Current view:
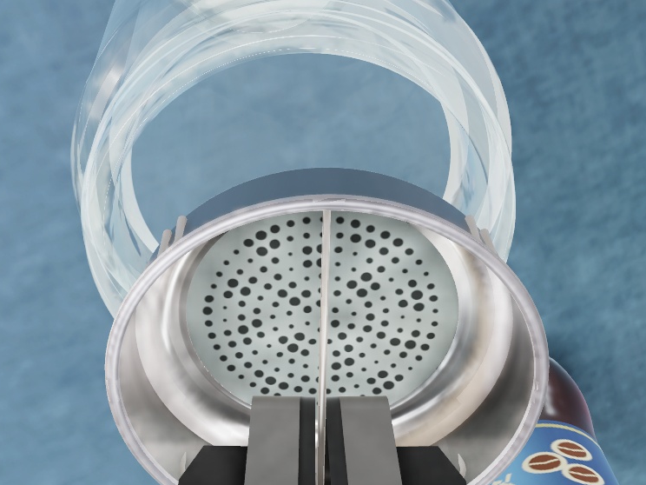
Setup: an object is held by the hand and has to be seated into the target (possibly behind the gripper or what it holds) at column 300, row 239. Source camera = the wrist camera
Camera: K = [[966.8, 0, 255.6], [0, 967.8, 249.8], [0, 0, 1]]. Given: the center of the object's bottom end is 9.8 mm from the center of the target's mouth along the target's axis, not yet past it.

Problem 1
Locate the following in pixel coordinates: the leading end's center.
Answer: (320,316)
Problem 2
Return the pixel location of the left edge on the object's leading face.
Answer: (158,334)
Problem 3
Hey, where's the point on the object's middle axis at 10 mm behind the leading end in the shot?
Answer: (323,364)
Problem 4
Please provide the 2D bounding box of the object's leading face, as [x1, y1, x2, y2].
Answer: [155, 167, 488, 439]
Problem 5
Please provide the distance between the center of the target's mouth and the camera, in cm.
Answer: 13.2 cm
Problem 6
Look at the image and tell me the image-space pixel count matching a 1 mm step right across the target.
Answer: 7.4
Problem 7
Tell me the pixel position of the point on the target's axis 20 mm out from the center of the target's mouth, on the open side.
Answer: (313,324)
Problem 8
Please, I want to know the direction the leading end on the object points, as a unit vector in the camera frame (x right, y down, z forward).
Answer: [0.03, -0.53, 0.85]
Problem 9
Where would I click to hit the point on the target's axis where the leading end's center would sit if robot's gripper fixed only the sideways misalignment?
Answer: (306,278)
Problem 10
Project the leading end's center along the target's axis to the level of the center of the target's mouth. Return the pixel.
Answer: (314,275)
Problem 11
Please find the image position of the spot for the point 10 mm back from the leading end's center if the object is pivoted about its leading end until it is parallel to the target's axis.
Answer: (328,362)
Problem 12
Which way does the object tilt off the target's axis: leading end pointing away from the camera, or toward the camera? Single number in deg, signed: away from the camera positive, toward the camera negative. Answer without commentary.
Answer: -1.0
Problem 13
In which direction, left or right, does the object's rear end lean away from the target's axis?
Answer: left
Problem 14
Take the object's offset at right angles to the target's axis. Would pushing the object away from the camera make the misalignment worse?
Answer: Yes
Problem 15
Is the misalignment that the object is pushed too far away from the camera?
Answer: Yes
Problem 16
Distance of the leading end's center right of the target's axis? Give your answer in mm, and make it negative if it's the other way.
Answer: 1.0
